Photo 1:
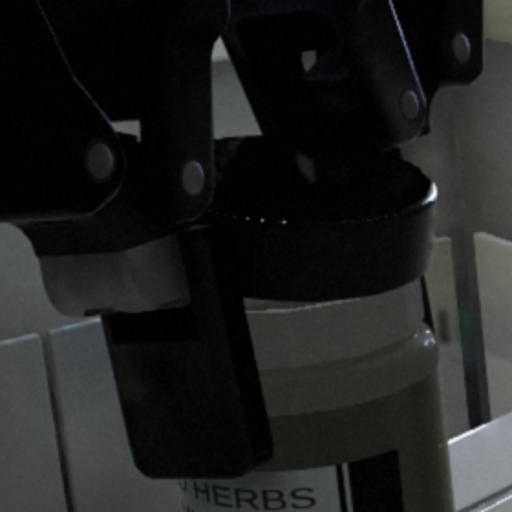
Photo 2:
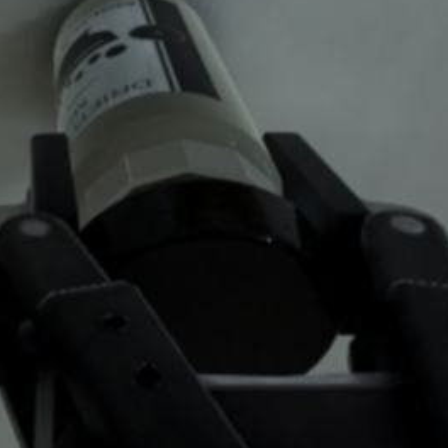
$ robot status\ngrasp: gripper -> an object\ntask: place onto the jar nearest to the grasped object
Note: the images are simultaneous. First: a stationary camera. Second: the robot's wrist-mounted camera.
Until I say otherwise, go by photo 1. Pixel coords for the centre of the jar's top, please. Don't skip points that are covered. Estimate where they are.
(292, 276)

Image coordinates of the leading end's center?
(286, 250)

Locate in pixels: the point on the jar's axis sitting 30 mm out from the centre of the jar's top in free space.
(269, 83)

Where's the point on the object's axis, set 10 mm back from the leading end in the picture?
(289, 187)

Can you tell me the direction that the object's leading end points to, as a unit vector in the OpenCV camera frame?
[-0.10, 0.94, 0.34]

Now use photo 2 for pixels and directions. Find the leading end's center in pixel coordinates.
(190, 273)

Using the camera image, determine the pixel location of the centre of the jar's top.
(186, 259)

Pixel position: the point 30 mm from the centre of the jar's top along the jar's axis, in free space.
(223, 395)

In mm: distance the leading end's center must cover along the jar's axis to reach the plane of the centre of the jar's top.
4.2 mm

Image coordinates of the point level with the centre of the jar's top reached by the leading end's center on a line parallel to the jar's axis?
(185, 257)

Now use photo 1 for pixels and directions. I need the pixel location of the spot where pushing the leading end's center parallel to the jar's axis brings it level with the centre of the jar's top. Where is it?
(289, 276)

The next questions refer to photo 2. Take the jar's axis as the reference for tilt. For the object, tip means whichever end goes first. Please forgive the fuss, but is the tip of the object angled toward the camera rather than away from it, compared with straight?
Yes
